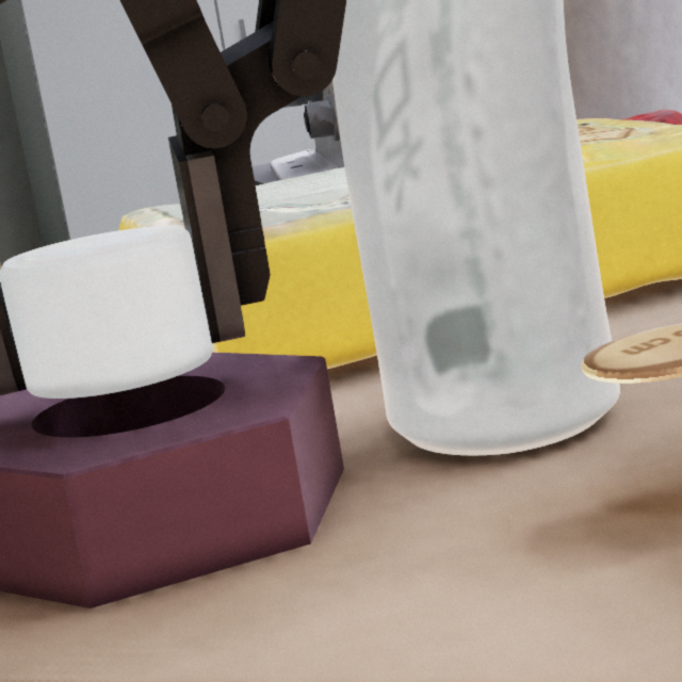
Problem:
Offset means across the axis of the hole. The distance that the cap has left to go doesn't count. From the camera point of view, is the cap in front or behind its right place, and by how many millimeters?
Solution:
In front, 1.6 mm

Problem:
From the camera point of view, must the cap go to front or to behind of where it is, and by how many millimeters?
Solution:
To behind, 1.6 mm
